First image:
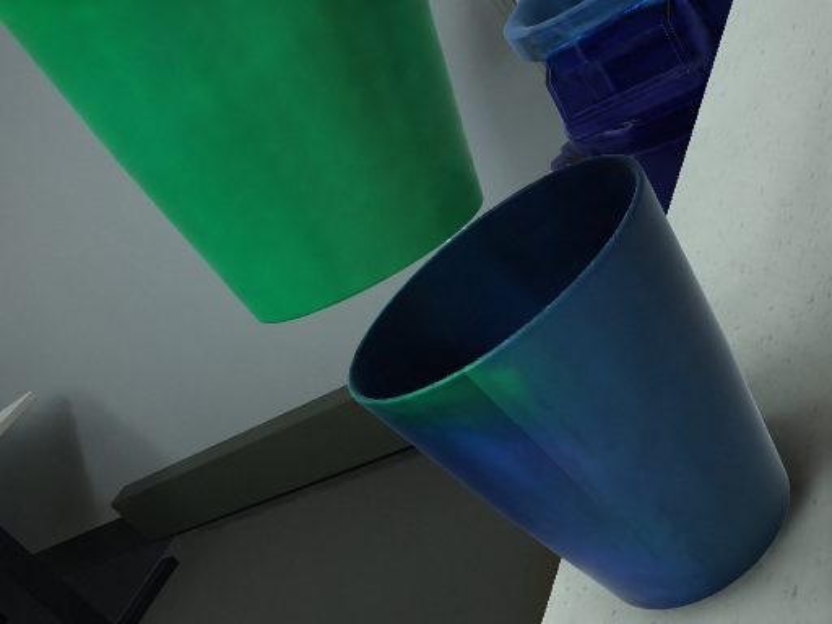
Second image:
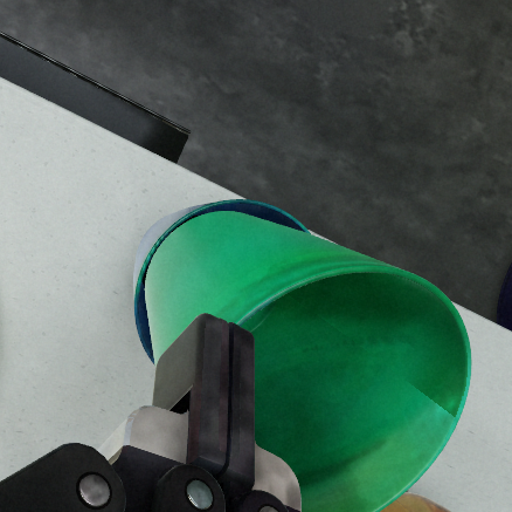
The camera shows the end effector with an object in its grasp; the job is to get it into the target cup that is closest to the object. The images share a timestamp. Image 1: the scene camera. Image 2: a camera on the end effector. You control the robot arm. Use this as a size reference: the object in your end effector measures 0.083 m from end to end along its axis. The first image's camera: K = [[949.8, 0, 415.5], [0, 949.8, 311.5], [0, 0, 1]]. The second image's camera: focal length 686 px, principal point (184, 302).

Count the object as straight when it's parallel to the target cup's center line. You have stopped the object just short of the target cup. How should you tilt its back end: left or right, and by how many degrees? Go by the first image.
Left, 12°
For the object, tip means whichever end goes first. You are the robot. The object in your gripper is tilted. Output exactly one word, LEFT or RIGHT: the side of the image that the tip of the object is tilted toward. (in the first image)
LEFT
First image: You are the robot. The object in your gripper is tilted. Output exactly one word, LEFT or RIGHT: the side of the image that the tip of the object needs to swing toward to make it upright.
RIGHT
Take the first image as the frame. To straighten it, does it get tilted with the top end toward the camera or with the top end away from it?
Top toward
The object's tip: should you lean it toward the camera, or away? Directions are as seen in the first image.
away
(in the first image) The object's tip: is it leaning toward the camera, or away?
toward
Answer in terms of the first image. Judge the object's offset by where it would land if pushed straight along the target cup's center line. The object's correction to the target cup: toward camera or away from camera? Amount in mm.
Away from camera, 10.8 mm.
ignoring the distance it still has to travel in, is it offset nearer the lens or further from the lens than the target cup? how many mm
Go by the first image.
nearer the lens, 10.8 mm
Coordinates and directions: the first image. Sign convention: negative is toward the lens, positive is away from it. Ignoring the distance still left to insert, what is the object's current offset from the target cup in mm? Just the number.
-10.8
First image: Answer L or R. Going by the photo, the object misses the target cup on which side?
L
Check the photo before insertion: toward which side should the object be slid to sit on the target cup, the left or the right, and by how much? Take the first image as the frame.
The right, 16.4 mm
